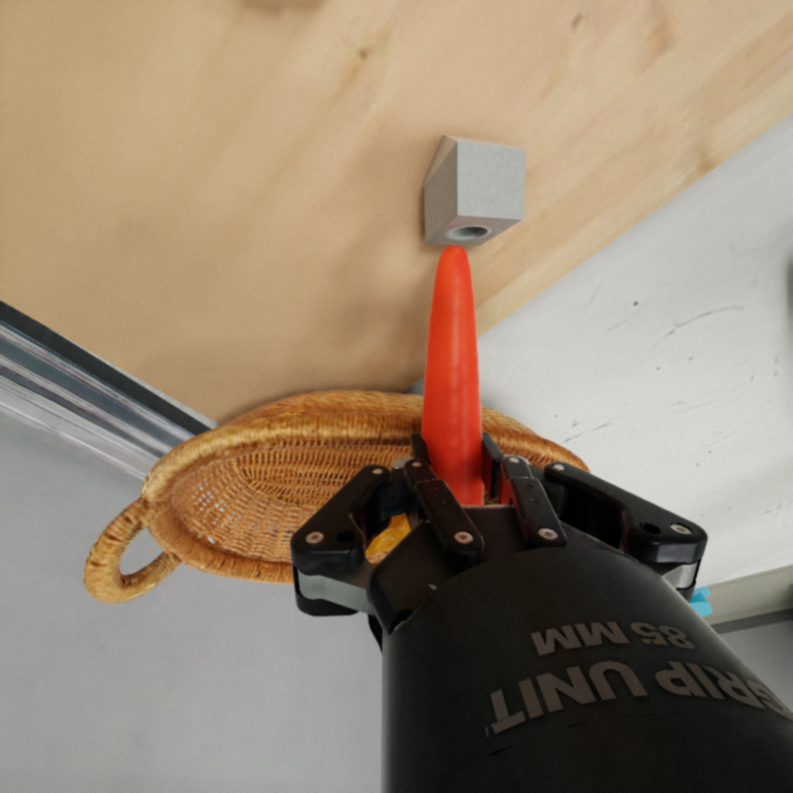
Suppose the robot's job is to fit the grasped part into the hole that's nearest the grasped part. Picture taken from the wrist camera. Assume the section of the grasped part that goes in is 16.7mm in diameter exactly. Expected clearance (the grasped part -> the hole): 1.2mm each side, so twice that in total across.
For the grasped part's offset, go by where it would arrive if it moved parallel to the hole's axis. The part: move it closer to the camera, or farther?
Farther
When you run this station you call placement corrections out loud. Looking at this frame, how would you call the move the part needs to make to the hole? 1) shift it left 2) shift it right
2
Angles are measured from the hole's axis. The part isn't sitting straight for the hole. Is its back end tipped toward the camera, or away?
Away
